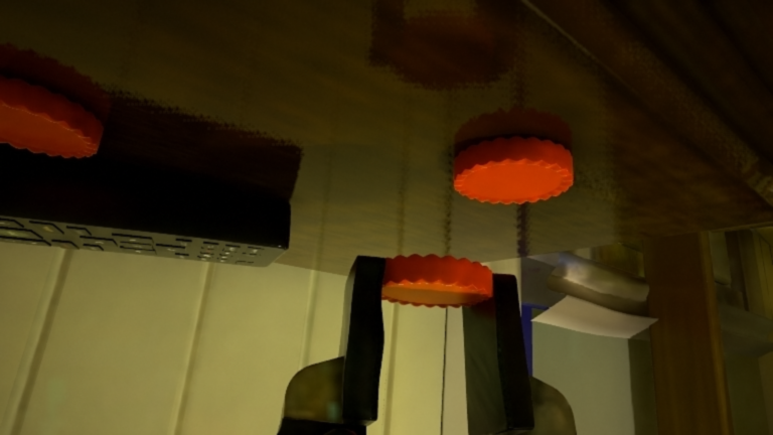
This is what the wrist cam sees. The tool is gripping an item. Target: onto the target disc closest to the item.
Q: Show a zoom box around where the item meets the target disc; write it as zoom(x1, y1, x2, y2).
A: zoom(250, 20, 660, 430)
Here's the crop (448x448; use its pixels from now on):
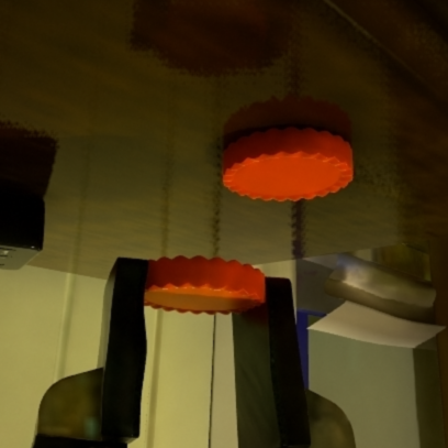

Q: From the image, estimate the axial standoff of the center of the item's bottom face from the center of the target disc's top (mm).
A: 25.0 mm

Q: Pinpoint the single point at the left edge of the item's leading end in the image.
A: (134, 272)

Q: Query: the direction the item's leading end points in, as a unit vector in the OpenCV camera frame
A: [0.07, -0.93, 0.37]

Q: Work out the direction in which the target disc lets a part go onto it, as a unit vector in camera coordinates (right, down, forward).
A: [0.08, -0.95, 0.29]

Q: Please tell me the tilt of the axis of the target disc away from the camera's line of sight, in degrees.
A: 68 degrees

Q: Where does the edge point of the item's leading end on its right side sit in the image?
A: (264, 276)

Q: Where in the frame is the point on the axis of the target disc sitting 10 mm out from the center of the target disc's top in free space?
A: (285, 218)

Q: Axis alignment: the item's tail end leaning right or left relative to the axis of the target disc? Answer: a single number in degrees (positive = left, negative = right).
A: -1

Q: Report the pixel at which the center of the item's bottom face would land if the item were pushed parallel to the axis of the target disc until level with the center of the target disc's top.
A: (202, 179)

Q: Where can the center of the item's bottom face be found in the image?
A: (198, 274)

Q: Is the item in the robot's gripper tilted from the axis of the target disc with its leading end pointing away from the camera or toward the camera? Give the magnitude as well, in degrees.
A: Away, 5 degrees

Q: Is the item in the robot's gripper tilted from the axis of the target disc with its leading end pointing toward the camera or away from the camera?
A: Away
